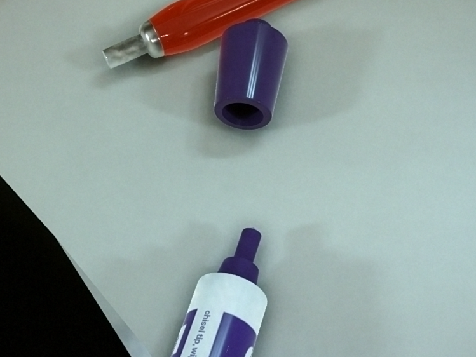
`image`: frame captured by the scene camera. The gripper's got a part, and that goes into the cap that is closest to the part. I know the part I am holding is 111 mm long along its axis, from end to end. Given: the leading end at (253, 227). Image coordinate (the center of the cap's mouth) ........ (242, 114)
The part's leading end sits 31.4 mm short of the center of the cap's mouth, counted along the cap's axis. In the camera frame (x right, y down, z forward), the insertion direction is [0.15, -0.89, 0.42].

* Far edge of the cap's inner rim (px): (241, 125)
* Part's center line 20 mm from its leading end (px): (231, 295)
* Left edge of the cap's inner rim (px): (221, 111)
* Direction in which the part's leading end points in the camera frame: [0.29, -0.78, 0.56]
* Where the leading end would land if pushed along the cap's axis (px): (269, 121)
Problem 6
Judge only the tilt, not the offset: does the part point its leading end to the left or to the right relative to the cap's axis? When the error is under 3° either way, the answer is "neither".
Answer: Right
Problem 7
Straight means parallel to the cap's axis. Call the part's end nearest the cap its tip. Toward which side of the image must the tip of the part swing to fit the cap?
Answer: Left
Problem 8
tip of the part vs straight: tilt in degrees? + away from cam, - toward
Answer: +9°
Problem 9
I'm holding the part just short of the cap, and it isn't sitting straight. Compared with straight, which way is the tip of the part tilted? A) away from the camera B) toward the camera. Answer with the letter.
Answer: A
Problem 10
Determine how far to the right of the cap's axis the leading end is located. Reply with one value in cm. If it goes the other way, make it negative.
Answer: +0.7
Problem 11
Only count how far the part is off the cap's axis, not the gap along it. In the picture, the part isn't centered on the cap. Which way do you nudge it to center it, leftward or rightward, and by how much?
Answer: Leftward, 7 mm
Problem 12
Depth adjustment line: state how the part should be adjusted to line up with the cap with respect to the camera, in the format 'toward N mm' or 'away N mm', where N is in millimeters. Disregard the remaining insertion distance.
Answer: toward 1 mm
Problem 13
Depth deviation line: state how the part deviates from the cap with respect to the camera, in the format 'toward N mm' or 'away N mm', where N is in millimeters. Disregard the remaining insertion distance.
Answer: away 1 mm
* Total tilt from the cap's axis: 13°
